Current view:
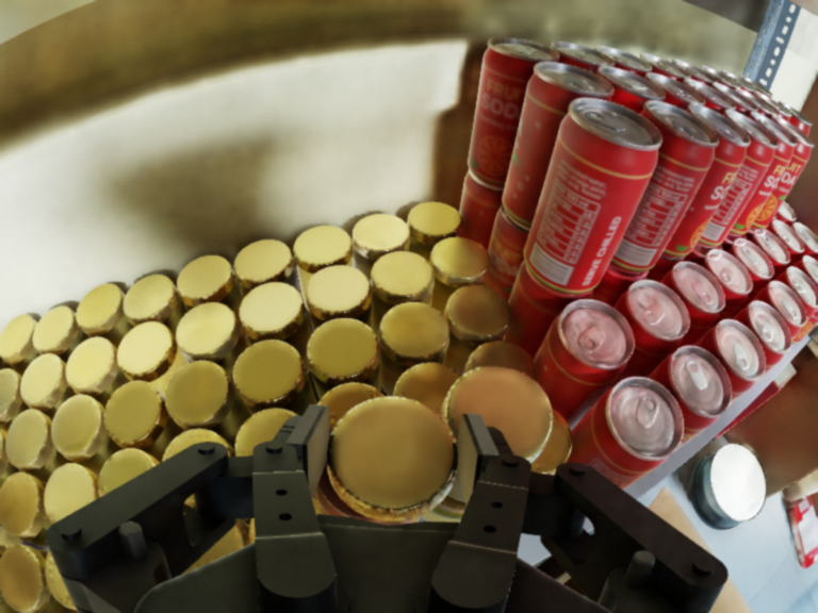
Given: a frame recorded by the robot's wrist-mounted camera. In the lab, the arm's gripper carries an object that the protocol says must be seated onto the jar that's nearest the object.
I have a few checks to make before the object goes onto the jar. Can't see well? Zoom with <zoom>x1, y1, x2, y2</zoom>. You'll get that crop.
<zoom>270, 280, 570, 580</zoom>
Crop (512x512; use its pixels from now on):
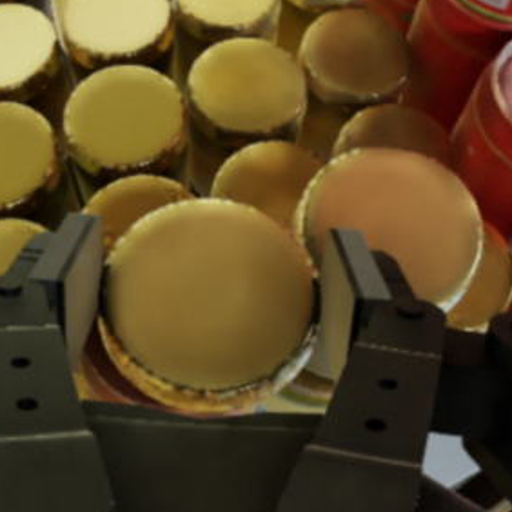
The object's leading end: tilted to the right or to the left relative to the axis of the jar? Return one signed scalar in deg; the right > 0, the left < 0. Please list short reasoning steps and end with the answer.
Leading end at (209, 308)
10 mm back along its center line: (210, 290)
If it were straight, that would be at (209, 295)
The difference has a component of 0.9 px to the right
At about 4.57 px/mm, that's 0.9 / 4.57 = 0.2 mm
Its rear end leans asin(0.2 / 10) = 1° that way, so its leading end points to the left
Answer: -1
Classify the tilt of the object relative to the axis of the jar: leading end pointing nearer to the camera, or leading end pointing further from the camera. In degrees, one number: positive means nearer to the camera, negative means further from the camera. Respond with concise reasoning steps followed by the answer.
Leading end at (209, 308)
10 mm back along its center line: (210, 290)
If it were straight, that would be at (209, 295)
The difference has a component of 4.9 px further from the camera
At about 4.25 px/mm, that's 4.9 / 4.25 = 1.2 mm
Its rear end leans asin(1.2 / 10) = 7° that way, so its leading end points nearer to the camera
Answer: +7
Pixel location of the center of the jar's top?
(166, 314)
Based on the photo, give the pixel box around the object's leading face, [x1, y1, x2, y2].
[99, 216, 318, 413]
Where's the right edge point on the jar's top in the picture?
(258, 309)
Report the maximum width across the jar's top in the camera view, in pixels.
182 px
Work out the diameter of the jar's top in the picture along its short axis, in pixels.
168 px
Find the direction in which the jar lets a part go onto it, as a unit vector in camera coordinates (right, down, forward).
[-0.05, 0.62, 0.78]
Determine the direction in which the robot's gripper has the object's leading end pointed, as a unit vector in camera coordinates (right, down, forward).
[-0.06, 0.71, 0.70]
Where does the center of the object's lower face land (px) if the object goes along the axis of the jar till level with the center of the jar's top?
(208, 314)
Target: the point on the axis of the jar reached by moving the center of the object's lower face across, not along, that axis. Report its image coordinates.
(165, 308)
